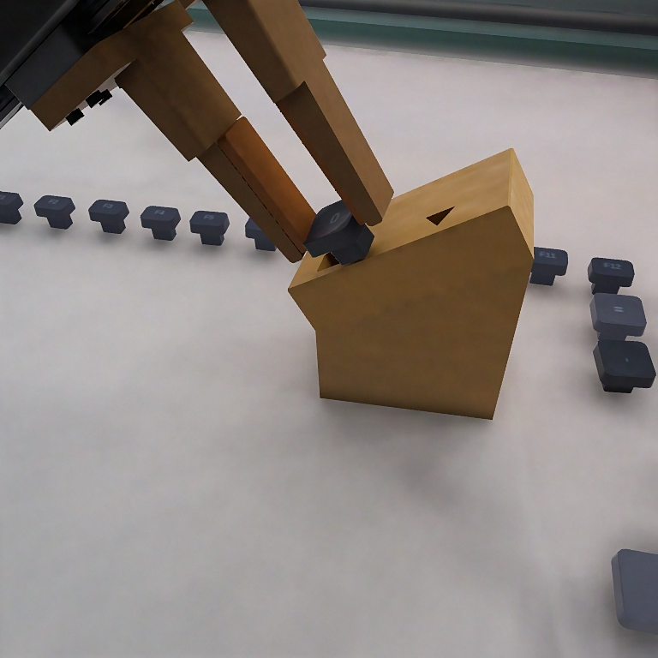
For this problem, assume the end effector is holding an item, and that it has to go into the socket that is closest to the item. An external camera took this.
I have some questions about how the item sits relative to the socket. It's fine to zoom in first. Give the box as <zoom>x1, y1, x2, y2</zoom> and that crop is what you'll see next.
<zoom>300, 170, 450, 320</zoom>
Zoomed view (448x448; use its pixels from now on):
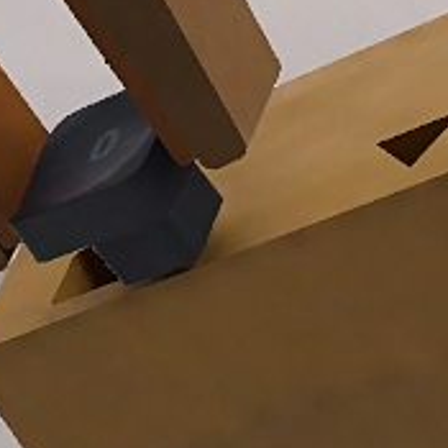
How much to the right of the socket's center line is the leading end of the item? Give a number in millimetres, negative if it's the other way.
6.2
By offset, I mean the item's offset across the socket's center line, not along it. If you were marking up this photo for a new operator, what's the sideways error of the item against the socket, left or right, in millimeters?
Right, 6.2 mm
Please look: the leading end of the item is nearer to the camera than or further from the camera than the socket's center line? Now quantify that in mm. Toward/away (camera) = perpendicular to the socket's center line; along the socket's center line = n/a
nearer, 8.0 mm
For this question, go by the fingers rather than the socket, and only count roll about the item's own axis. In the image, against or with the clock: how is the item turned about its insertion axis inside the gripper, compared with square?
with the clock
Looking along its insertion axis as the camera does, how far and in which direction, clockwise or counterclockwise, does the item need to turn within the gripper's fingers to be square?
It needs to turn 7° counterclockwise in the fingers.
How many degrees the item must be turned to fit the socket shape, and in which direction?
10° counterclockwise
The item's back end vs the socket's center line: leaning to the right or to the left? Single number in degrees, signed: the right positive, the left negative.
-7
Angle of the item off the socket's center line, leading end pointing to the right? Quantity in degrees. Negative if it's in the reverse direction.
7
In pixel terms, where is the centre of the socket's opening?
(105, 262)
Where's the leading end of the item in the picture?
(173, 241)
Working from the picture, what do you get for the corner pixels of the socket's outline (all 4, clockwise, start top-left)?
(75, 252), (160, 218), (137, 273), (49, 307)
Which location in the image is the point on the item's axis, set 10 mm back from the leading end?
(106, 158)
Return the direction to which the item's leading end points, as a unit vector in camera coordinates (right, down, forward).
[0.59, 0.64, 0.49]
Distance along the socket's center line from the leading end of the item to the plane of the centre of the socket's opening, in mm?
1.3 mm
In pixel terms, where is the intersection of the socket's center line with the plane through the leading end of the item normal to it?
(97, 250)
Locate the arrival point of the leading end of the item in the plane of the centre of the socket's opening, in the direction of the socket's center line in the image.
(180, 253)
